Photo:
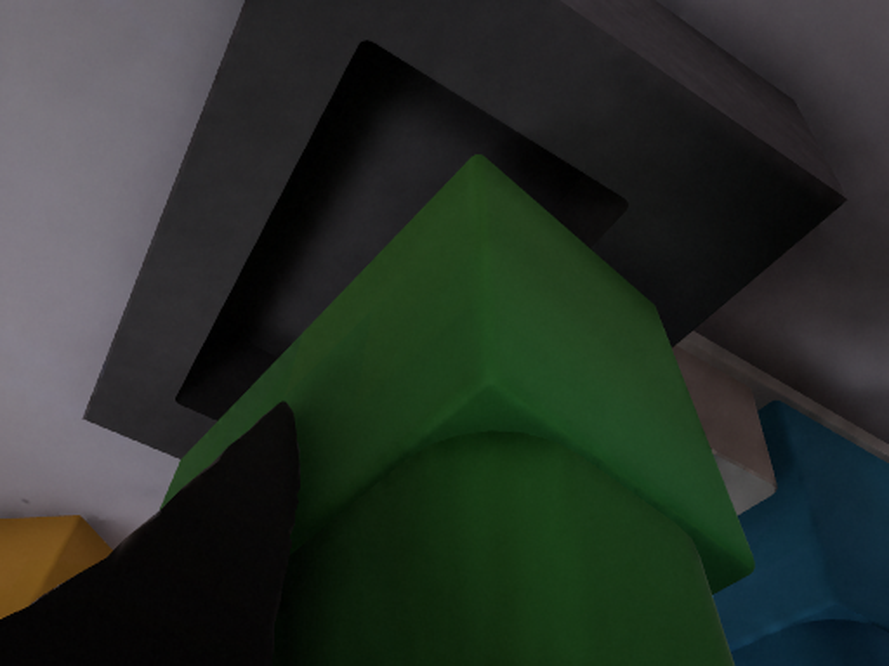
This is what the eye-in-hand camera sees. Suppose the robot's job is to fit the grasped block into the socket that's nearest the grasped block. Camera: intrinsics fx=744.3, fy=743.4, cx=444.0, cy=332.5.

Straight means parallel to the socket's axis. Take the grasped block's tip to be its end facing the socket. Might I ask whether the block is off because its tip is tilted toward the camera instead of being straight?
No
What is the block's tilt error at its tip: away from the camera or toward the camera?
The tip is off by 8° away from the camera.
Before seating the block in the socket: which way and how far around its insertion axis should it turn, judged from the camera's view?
counterclockwise 11°
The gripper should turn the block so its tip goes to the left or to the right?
So the tip goes to the right.
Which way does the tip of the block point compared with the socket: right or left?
Left
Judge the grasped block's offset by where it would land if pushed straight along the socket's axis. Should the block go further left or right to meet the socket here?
left
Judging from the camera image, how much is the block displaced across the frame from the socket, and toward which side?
6.3 mm toward the right
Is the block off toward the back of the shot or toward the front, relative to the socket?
Toward the back
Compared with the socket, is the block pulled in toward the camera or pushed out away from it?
Pushed out
